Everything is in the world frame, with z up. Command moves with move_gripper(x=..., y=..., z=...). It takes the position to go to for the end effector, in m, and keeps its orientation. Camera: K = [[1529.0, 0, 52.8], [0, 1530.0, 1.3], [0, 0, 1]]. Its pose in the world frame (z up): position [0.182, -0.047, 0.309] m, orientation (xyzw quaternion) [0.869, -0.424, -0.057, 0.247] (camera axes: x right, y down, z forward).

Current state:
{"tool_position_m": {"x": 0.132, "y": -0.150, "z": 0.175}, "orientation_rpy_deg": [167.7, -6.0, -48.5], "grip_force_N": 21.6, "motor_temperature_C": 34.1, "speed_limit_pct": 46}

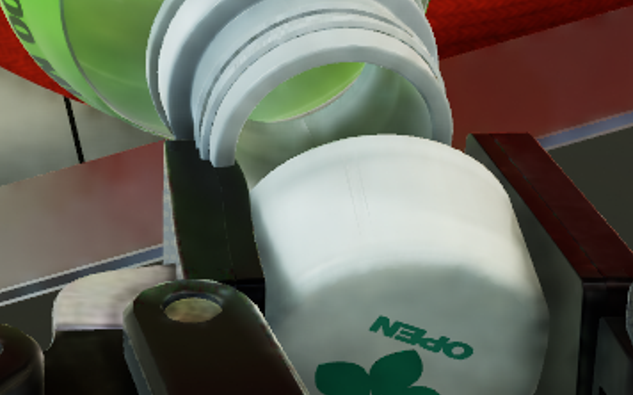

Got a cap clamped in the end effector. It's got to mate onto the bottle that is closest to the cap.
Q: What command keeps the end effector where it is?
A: move_gripper(x=0.132, y=-0.150, z=0.175)

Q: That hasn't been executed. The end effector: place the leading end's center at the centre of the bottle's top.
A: move_gripper(x=0.136, y=-0.143, z=0.170)
